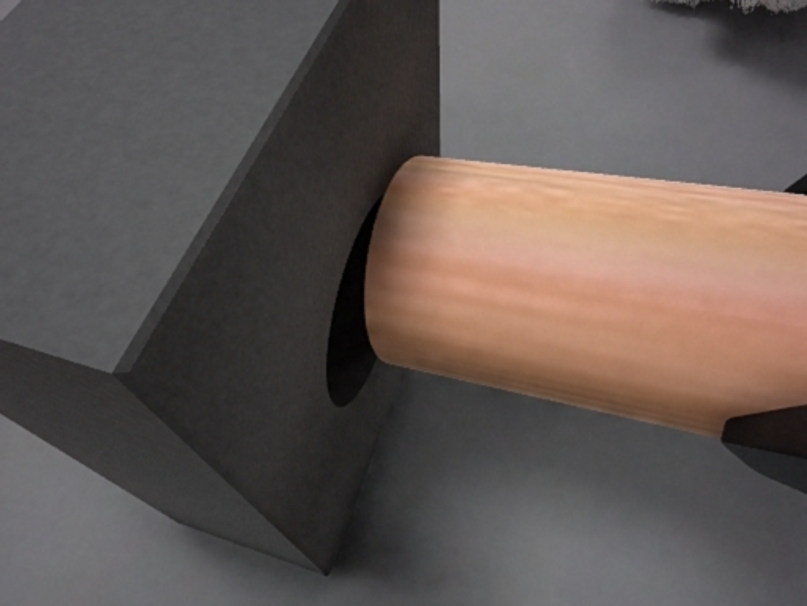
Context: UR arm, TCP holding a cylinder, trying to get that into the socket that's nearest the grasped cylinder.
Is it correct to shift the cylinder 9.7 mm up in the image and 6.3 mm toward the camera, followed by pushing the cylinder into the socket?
No. That move goes the wrong way. Tilt the cylinder's tail end 4° down in the image and 8° away from the camera, pivoting on its leading end. Shift the cylinder 9.7 mm down in the image and 6.3 mm toward the camera. Then guide it straight in.
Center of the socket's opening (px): (370, 300)
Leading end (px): (408, 261)
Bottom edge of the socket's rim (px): (344, 406)
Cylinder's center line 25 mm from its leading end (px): (526, 280)
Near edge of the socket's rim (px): (336, 296)
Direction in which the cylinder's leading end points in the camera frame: [-0.92, -0.17, 0.34]
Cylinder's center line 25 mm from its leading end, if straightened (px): (525, 289)
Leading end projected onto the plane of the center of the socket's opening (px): (389, 256)
